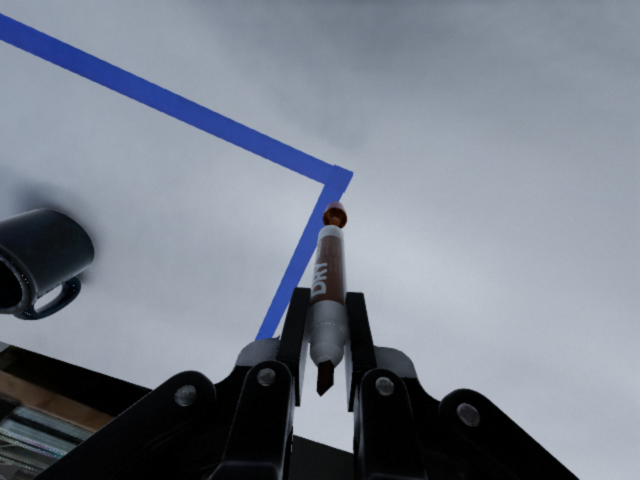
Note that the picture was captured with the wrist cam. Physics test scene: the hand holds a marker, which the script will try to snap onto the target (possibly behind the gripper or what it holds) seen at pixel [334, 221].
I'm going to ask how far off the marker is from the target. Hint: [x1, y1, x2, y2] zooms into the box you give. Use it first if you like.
[280, 190, 380, 290]
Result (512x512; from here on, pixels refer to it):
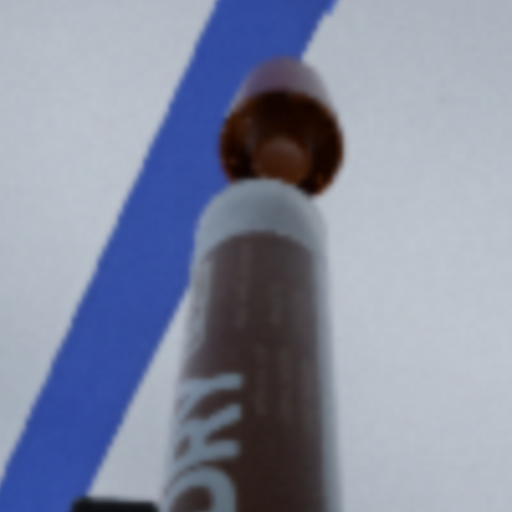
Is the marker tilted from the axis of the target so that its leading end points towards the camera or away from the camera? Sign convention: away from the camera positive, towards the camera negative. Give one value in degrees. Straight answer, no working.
1
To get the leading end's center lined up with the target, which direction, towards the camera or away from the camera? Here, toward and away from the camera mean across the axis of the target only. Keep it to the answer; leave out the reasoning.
towards
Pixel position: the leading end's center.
(262, 238)
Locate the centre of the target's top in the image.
(280, 162)
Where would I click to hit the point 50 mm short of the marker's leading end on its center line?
(254, 440)
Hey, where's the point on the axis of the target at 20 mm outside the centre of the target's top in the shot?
(277, 219)
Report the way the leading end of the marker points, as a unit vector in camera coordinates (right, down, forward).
[0.05, -0.42, 0.90]
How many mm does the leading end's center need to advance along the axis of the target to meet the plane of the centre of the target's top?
19.3 mm
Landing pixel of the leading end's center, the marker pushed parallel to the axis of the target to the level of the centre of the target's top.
(266, 182)
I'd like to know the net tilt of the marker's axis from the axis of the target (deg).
1°
